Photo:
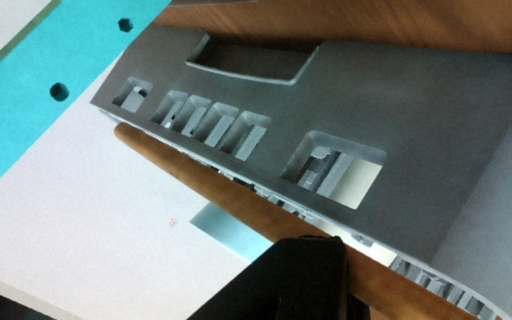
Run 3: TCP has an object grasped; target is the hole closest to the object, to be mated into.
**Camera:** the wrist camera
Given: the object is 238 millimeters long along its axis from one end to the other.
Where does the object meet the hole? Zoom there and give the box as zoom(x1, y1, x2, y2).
zoom(0, 20, 180, 200)
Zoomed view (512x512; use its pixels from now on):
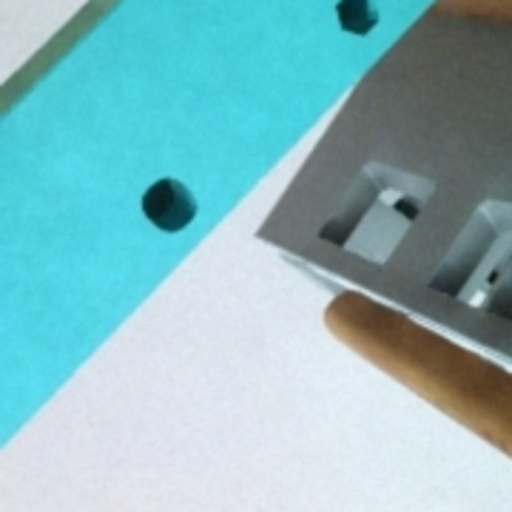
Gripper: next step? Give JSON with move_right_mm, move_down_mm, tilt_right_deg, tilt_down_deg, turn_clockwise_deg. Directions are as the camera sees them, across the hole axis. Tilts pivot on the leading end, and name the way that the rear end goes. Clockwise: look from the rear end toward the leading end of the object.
{"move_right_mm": 5.4, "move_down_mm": 0.0, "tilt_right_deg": 1, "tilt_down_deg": -1, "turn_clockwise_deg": 0}
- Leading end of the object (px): [348, 316]
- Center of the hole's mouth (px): [169, 205]
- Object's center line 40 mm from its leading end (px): [465, 387]
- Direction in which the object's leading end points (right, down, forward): [-0.51, -0.23, 0.83]
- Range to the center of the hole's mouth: 32.9 cm
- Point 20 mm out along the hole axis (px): [194, 217]
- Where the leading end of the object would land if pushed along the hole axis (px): [141, 207]
